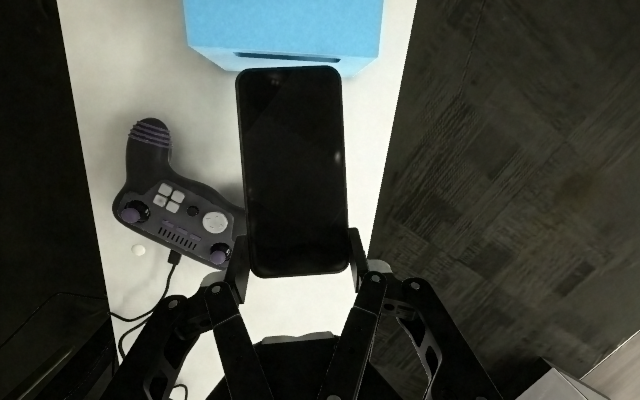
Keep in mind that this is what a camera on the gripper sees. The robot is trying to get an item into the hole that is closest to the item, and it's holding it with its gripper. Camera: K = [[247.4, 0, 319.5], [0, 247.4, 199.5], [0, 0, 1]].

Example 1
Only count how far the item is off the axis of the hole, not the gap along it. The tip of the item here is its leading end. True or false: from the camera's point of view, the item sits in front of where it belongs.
True
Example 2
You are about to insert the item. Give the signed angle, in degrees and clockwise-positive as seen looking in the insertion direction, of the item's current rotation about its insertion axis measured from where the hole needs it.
-2.4°
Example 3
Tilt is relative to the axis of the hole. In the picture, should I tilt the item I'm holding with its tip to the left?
No
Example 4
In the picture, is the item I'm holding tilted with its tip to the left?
Yes
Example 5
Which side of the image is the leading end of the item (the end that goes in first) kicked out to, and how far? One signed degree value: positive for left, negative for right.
3.7°
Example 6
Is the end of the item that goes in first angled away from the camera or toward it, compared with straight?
away
